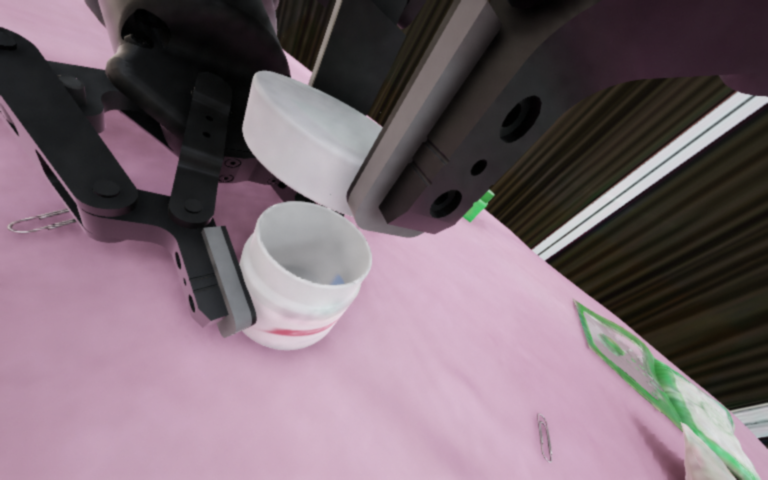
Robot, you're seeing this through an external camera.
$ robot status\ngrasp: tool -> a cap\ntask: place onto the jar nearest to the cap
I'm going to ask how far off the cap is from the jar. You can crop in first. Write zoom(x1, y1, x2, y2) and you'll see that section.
zoom(200, 70, 470, 340)
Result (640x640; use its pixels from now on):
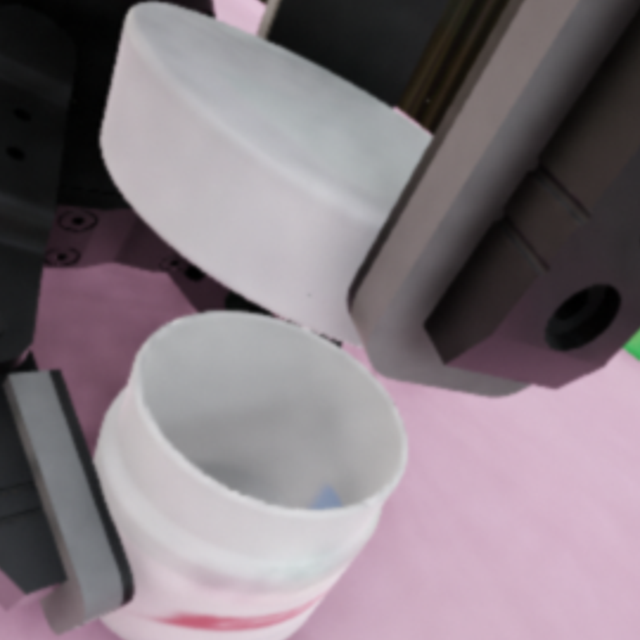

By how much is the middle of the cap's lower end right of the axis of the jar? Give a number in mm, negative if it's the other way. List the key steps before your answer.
Bottom at (332, 229), jar at (289, 398)
Gap along the axis ≈ 29.4 mm
Pushed straight on, it lands at (261, 381)
Its miss has a component of 32.4 px left
Scale that way ≈ 6.23 px/mm
Offset = 32.4 / 6.23 = 5.2 mm
Final answer: -5.2

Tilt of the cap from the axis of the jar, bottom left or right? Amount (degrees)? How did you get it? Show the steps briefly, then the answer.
Bottom at (332, 229)
10 mm back along its center line: (364, 162)
If it were straight, that would be at (363, 161)
The difference has a component of 0.5 px right
At about 8.31 px/mm, that's 0.5 / 8.31 = 0.1 mm
Its back end leans asin(0.1 / 10) = 1° that way, so its bottom points left
Final answer: 1° left

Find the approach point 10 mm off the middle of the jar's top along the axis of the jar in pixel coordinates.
(311, 355)

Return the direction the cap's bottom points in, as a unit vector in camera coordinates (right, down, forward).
[-0.51, 0.69, 0.52]
